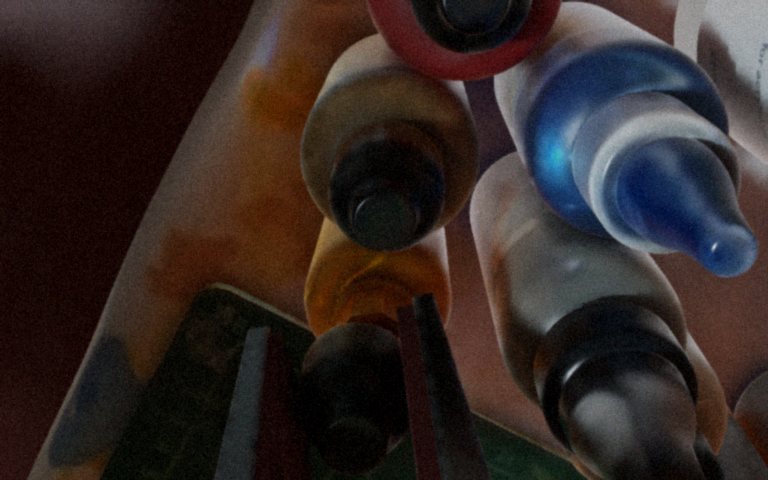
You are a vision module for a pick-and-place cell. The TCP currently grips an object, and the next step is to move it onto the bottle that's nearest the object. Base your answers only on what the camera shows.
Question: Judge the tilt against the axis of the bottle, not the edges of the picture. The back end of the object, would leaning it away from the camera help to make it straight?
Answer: Yes

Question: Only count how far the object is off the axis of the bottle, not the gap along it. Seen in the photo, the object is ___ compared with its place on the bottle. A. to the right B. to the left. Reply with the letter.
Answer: B

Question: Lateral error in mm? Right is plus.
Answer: -2.3 mm

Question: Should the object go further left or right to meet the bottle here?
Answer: right

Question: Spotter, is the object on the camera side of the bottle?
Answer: Yes

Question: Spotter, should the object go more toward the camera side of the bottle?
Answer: No

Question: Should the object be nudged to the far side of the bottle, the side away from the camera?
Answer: Yes

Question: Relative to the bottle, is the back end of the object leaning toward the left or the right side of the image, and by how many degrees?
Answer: Toward the right side, 2 degrees

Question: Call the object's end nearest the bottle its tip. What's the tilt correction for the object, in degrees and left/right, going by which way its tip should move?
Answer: 2° right

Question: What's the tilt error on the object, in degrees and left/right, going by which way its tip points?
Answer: 2° left
